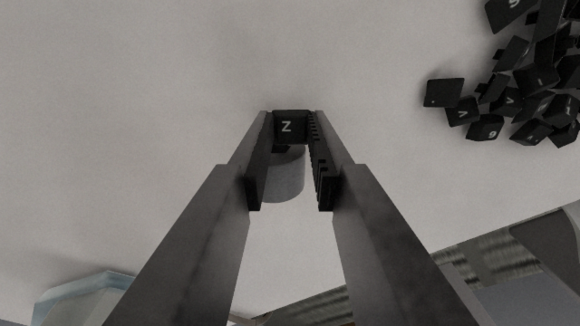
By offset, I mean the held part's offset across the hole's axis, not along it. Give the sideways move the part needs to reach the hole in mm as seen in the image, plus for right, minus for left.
-9.7 mm

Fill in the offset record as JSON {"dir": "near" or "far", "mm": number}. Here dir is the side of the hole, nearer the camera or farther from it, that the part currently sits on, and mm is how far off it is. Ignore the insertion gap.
{"dir": "near", "mm": 4.6}

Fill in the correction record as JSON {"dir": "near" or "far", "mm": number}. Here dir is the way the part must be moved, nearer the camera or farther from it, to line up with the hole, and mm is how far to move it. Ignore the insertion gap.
{"dir": "far", "mm": 4.6}

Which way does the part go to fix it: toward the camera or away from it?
Away from the camera, 4.6 mm.
